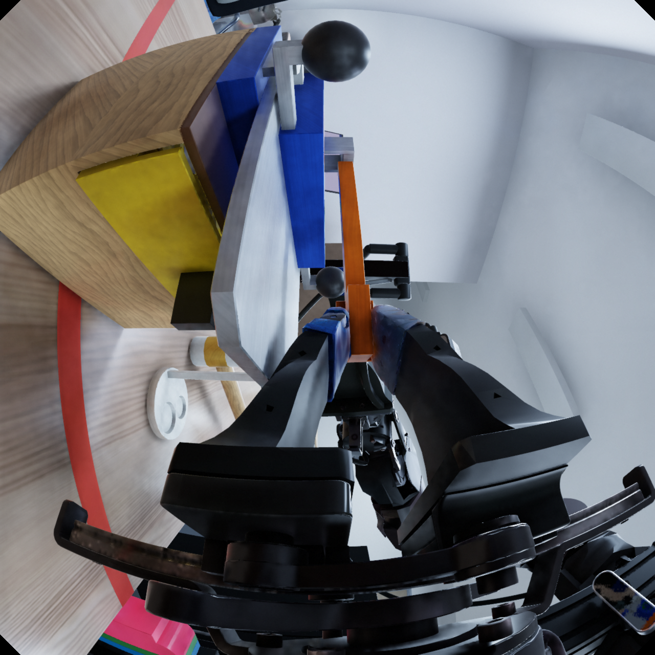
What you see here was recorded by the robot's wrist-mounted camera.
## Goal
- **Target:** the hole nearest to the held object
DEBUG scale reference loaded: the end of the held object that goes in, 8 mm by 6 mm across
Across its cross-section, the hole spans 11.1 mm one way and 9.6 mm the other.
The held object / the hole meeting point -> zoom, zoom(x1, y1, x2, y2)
zoom(280, 120, 380, 220)
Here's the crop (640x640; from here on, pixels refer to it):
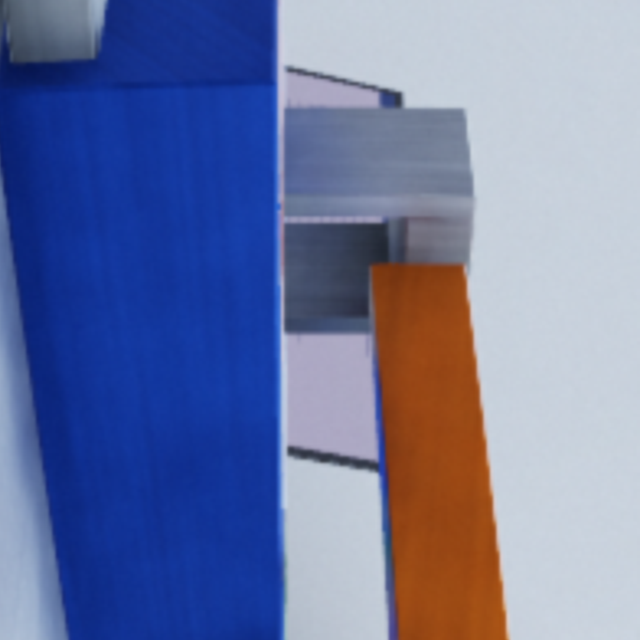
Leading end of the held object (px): (416, 281)
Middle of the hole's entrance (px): (329, 265)
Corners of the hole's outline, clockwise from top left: (261, 221), (398, 221), (394, 309), (263, 308)
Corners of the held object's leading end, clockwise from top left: (369, 260), (466, 260), (462, 301), (368, 301)
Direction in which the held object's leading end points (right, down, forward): [-0.03, -0.97, 0.23]
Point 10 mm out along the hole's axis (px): (331, 337)
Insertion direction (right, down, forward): [-0.01, -0.93, 0.37]
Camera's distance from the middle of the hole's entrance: 17.6 cm
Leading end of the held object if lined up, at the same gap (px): (330, 289)
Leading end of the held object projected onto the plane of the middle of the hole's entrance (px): (415, 256)
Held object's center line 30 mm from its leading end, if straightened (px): (433, 526)

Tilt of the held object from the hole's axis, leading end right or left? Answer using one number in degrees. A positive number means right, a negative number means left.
-1

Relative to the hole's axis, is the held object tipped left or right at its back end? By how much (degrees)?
Right, 1 degree

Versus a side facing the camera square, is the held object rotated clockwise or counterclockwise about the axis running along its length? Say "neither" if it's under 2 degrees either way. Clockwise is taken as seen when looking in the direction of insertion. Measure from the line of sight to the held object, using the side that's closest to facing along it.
Clockwise

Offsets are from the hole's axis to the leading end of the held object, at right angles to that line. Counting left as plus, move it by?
7 mm

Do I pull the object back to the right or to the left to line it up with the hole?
left

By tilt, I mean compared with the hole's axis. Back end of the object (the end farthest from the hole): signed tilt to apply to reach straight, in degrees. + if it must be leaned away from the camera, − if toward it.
-8°

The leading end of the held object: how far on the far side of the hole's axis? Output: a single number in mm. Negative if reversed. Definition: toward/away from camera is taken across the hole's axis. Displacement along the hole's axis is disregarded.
-1
